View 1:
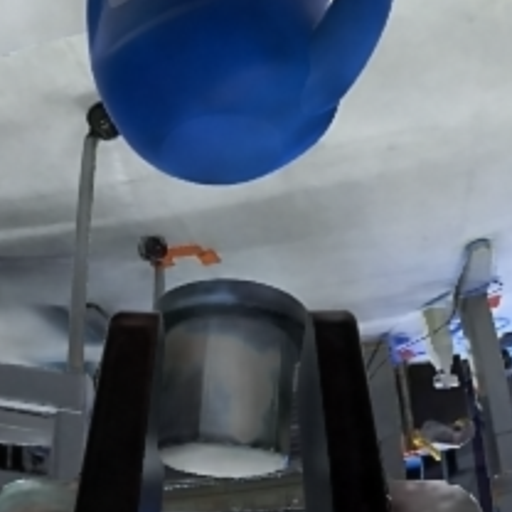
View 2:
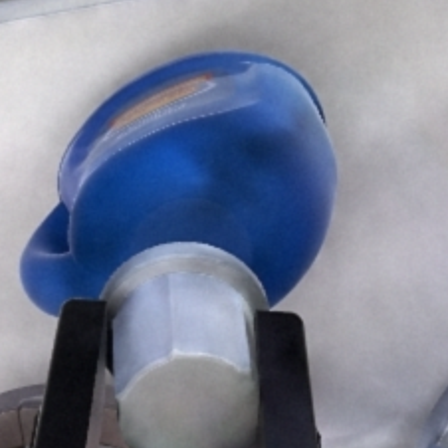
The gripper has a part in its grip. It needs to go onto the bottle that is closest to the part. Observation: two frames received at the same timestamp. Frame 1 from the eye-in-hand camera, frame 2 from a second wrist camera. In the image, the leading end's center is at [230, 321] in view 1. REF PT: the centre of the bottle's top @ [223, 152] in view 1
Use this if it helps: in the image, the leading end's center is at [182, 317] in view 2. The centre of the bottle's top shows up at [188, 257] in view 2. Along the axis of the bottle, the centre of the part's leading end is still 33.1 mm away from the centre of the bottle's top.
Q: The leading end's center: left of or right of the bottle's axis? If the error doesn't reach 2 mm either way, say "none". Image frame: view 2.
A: none

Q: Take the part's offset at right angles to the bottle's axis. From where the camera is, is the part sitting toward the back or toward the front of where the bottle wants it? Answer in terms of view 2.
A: front

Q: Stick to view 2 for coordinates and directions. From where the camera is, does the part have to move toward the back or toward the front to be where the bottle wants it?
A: back

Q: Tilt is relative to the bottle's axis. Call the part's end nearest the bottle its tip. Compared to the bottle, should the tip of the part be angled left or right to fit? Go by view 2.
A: Right.

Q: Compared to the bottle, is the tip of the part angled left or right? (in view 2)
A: Left.

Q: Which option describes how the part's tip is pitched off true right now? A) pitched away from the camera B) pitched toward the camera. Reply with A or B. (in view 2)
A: B
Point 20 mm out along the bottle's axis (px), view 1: [227, 246]
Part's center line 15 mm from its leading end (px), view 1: [224, 406]
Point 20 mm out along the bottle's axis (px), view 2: [185, 296]
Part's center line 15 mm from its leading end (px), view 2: [187, 376]
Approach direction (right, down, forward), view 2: [0.07, -0.19, 0.98]
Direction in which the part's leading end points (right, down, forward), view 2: [-0.02, -0.36, 0.93]
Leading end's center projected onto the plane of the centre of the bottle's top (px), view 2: [188, 248]
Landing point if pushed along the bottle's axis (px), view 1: [224, 157]

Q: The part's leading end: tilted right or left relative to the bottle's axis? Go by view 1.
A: Right

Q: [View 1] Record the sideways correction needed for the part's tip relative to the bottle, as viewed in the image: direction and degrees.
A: Left, 5.1°
